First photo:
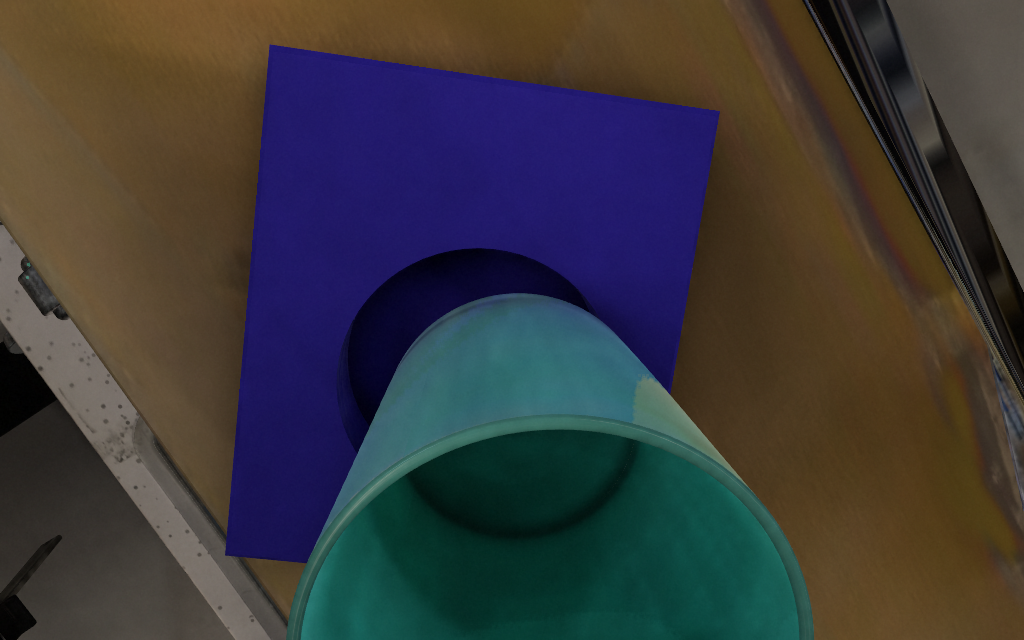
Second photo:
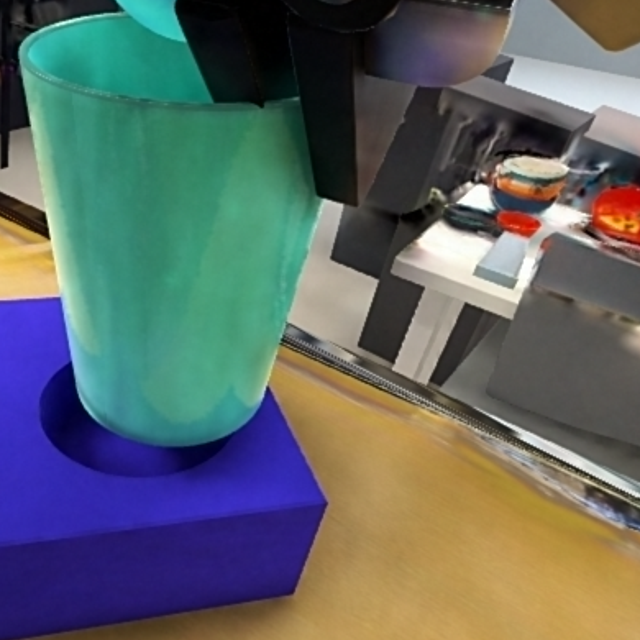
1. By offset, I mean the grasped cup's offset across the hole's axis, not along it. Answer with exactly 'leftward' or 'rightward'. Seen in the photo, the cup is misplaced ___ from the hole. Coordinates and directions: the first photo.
rightward
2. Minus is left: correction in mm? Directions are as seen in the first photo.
-5.4 mm
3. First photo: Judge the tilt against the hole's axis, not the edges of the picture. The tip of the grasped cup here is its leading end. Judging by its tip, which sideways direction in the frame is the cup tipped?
Right
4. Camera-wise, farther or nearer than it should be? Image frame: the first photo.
Farther
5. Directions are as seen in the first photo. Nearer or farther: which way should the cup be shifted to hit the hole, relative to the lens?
Nearer
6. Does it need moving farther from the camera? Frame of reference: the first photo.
No.
